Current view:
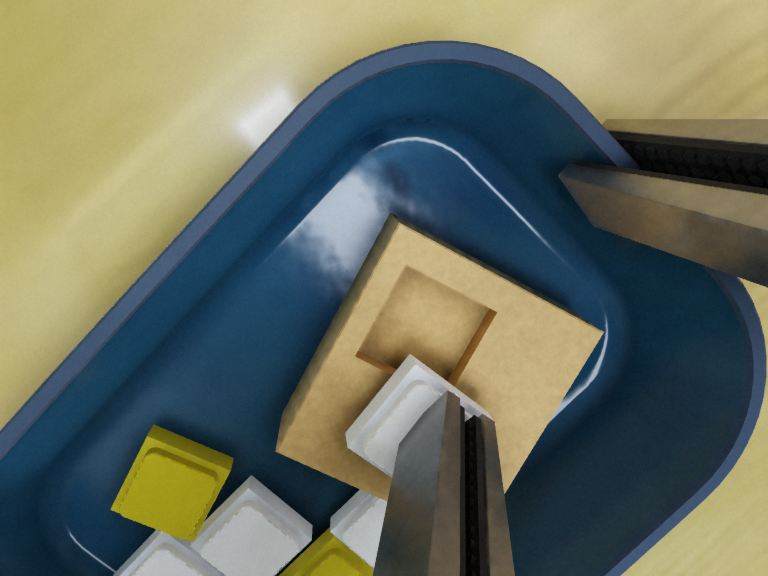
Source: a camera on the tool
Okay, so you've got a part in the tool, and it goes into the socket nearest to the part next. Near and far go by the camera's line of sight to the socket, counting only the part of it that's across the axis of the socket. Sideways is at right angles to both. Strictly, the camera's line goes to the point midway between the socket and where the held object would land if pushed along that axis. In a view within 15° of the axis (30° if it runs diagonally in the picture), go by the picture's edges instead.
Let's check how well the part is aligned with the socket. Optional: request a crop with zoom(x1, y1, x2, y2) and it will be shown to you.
zoom(210, 106, 680, 576)
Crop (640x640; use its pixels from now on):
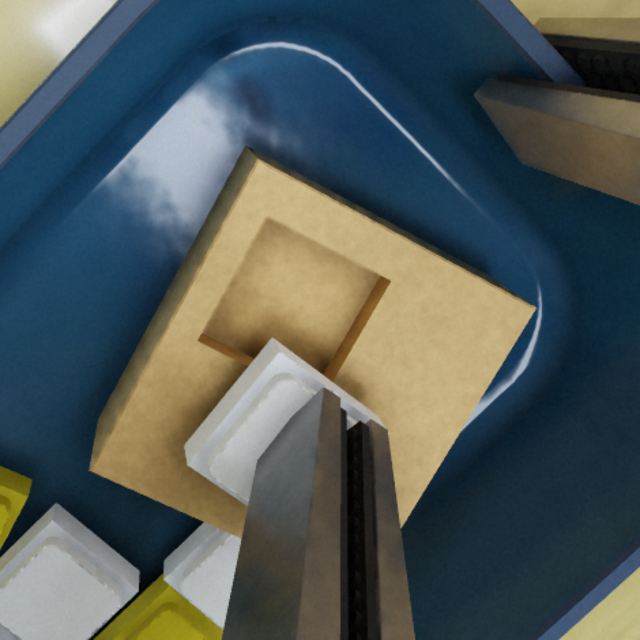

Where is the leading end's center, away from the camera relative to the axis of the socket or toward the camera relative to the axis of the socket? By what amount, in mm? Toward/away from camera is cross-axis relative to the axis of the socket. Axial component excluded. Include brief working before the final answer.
Leading end at (281, 430), socket at (294, 310)
Gap along the axis ≈ 10.4 mm
Pushed straight in, it lands at (275, 411)
Its miss has a component of 87.0 px away from the camera
Scale that way ≈ 4.06 px/mm
Offset = 87.0 / 4.06 = 21.4 mm
So: 21.4 mm away

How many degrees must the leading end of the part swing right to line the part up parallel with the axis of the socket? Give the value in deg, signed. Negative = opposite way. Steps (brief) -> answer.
Leading end at (281, 430)
10 mm back along its center line: (289, 449)
If it were straight, that would be at (287, 449)
The difference has a component of 1.9 px right
At about 4.72 px/mm, that's 1.9 / 4.72 = 0.4 mm
Its back end leans asin(0.4 / 10) = 2° that way, so its leading end points left
So: 2

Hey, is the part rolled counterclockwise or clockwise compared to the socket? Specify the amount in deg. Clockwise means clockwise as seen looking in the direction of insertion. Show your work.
Across its leading end, its midline runs from (238, 482) to (325, 376)
Matched to the socket, that would run from (248, 488) to (315, 370)
So it's rolled about 10° clockwise
So: 10° clockwise

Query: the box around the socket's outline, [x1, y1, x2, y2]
[197, 215, 391, 401]

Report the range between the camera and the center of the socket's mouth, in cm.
20.2 cm

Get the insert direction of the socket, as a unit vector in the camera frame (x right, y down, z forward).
[-0.08, -0.22, 0.97]

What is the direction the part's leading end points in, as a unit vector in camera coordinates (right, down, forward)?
[-0.12, -0.21, 0.97]

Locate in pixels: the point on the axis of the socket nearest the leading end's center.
(301, 324)
